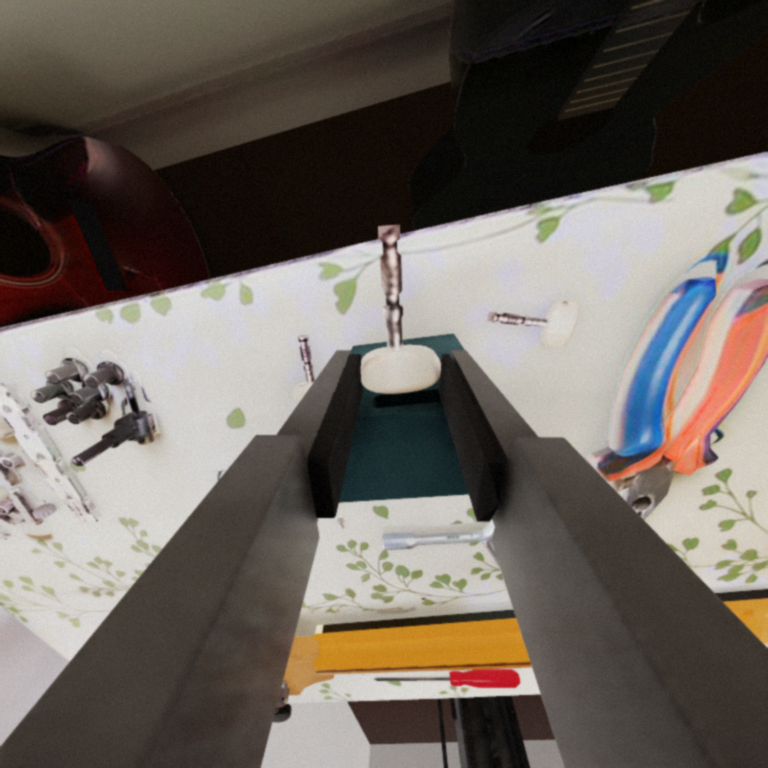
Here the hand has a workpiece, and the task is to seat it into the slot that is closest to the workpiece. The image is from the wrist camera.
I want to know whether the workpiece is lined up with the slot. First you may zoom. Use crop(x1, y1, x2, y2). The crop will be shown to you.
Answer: crop(290, 180, 550, 440)
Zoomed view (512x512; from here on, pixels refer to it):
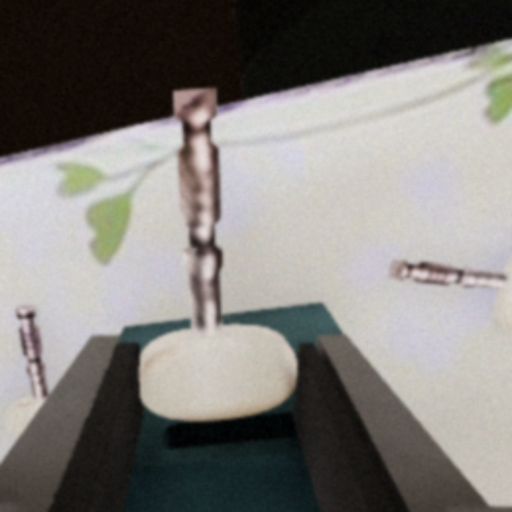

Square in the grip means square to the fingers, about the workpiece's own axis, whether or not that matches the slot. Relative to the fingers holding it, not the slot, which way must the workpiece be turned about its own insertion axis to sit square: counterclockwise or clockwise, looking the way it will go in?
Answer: Clockwise

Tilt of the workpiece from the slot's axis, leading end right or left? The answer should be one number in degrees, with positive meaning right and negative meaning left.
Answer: -3.9

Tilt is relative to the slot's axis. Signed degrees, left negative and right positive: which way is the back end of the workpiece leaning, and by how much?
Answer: +3.9°

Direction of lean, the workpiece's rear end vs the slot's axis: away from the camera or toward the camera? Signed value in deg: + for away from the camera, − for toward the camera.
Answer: -5.1

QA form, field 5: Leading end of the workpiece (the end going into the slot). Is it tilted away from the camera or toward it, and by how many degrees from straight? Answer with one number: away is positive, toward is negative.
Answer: 5.1°

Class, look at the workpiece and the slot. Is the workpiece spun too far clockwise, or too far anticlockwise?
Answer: anticlockwise

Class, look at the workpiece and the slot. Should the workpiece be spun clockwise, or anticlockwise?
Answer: clockwise
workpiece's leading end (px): (219, 412)
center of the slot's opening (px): (244, 428)
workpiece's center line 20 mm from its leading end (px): (212, 286)
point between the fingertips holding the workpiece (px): (217, 379)
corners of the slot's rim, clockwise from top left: (165, 425), (324, 408), (333, 433), (160, 450)
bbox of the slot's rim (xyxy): [160, 408, 333, 450]
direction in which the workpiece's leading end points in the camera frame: [0.08, 0.88, 0.47]
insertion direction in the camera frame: [0.14, 0.91, 0.39]
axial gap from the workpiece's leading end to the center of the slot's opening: 2.9 mm
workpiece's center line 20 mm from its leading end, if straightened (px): (202, 284)
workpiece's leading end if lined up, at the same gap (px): (242, 412)
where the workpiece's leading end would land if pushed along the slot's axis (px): (221, 429)
